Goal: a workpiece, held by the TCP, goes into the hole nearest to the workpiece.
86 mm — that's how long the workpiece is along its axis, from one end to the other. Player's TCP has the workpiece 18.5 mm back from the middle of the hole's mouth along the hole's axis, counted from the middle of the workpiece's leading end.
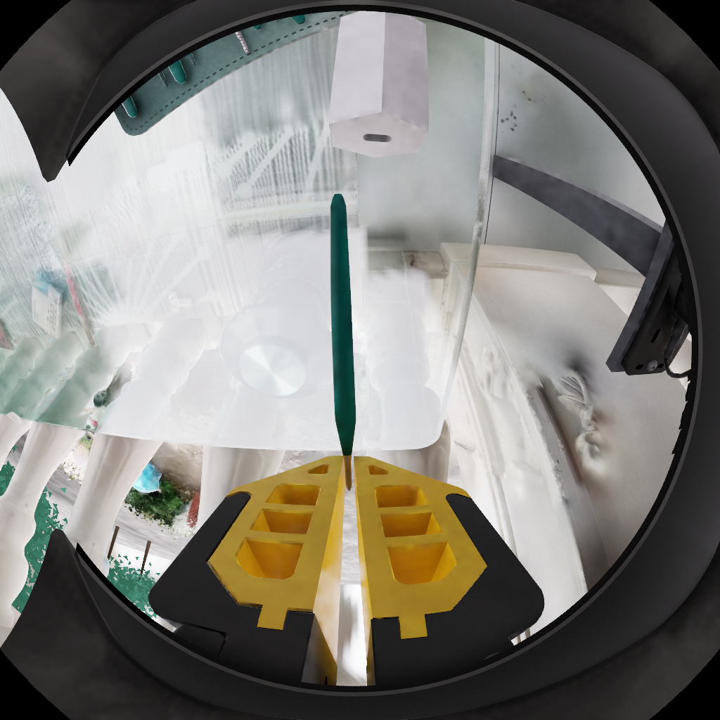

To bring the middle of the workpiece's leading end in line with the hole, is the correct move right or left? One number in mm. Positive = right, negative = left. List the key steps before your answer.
Leading end at (337, 194), hole at (377, 138)
Gap along the axis ≈ 18.5 mm
Pushed straight in, it lands at (342, 128)
Its miss has a component of 34.9 px left
Scale that way ≈ 3.94 px/mm
Offset = 34.9 / 3.94 = 8.9 mm
Final answer: 8.9

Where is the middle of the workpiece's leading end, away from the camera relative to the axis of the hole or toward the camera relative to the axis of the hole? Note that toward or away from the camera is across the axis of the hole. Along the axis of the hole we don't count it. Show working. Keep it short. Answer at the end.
Leading end at (337, 194), hole at (377, 138)
Gap along the axis ≈ 18.5 mm
Pushed straight in, it lands at (342, 128)
Its miss has a component of 7.7 px toward the camera
Scale that way ≈ 1.71 px/mm
Offset = 7.7 / 1.71 = 4.5 mm
Final answer: toward

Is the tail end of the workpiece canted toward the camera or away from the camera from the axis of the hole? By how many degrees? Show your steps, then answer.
If it were straight, the workpiece would be seen about 73° from end-on
It's seen about 79° from end-on
Its tail end leans 79 - 73 = 6° away from the camera, so its leading end points toward the camera
Final answer: away, 6 degrees

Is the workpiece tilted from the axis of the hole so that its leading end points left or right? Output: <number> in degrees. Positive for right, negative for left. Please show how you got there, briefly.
Leading end at (337, 194)
50 mm back along its center line: (345, 389)
If it were straight, that would be at (329, 397)
The difference has a component of 15.2 px right
At about 3.86 px/mm, that's 15.2 / 3.86 = 3.9 mm
Its tail end leans asin(3.9 / 50) = 4° that way, so its leading end points left
Final answer: -4

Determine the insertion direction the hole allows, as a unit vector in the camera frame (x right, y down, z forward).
[0.05, -0.97, -0.22]

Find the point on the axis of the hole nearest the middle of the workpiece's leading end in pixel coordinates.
(373, 201)

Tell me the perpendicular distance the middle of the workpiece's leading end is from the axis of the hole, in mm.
10.0 mm
